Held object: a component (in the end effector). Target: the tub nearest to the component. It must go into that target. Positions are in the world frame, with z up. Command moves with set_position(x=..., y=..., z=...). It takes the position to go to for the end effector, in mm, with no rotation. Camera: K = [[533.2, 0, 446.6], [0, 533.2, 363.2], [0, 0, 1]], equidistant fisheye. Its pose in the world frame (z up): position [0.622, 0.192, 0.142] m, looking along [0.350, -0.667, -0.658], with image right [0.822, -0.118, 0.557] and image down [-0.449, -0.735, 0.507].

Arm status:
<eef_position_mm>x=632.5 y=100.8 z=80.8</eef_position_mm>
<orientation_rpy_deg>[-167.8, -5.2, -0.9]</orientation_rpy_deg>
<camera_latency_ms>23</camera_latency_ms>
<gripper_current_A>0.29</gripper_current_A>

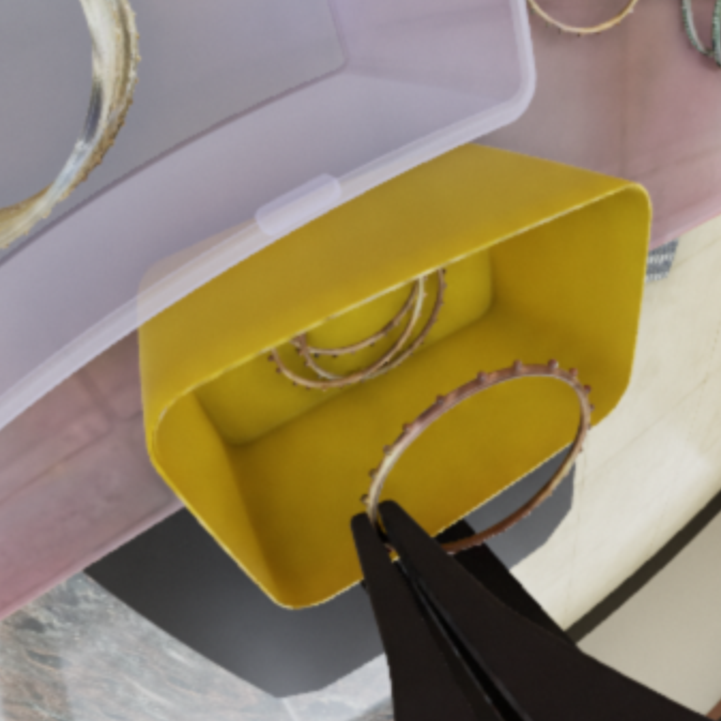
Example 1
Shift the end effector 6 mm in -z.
set_position(x=632.5, y=100.8, z=74.8)
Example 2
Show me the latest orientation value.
[-167.8, -5.2, -0.9]
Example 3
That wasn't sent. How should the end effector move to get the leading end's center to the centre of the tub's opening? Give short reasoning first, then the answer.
Now at x=632.5 y=100.8 z=80.8
Move by x=5.8 y=1.6 z=-15.0
x: 632.5 + 5.8 = 638.3
y: 100.8 + 1.6 = 102.4
z: 80.8 - 15.0 = 65.8
Final answer: set_position(x=638.3, y=102.4, z=65.8)
